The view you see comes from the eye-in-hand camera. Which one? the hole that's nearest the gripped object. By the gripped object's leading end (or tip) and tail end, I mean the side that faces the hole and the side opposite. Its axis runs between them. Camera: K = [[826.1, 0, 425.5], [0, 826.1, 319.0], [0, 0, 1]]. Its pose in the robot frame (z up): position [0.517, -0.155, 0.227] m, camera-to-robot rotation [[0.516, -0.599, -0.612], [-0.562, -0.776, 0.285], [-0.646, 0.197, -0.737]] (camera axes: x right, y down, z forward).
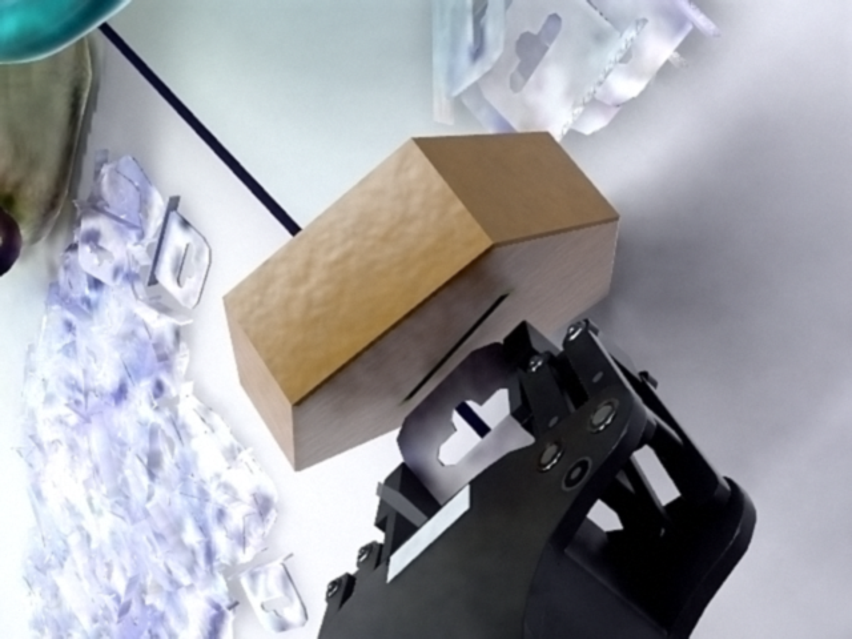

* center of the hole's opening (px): [452, 350]
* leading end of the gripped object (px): [439, 384]
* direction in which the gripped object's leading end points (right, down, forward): [-0.65, -0.72, 0.23]
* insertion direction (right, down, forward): [-0.56, -0.78, 0.28]
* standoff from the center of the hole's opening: 3 mm
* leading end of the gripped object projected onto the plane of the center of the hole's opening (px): [432, 375]
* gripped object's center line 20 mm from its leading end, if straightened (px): [487, 453]
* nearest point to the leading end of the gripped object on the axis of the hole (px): [459, 360]
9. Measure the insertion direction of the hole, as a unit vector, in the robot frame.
[0.00, 1.00, 0.00]
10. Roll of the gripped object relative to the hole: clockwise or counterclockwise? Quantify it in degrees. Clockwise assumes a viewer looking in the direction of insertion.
clockwise, 20.2 degrees
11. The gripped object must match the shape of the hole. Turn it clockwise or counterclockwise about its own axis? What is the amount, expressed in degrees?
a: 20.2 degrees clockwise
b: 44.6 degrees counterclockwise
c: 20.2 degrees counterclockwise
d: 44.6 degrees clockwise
c
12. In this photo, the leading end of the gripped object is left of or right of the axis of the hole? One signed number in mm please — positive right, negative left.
-7
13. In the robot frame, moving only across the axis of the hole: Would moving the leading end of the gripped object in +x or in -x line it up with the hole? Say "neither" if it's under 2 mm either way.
+x
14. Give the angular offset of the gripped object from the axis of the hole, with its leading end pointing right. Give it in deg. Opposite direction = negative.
-5.8
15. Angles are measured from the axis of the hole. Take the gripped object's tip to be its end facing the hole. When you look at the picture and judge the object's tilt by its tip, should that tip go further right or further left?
The tip should go further right.
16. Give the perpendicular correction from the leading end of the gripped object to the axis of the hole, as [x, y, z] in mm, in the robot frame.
[10.6, 0.0, 1.2]
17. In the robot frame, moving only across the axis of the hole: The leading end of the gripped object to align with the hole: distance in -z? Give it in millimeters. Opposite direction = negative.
-1
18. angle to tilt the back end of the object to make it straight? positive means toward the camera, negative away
+3.0°
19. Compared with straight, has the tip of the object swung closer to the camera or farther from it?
closer
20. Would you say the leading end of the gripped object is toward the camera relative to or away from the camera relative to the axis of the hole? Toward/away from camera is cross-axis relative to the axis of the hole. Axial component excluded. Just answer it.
away
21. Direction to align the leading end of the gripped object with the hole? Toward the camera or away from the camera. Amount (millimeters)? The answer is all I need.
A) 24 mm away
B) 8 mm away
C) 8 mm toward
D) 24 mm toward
C
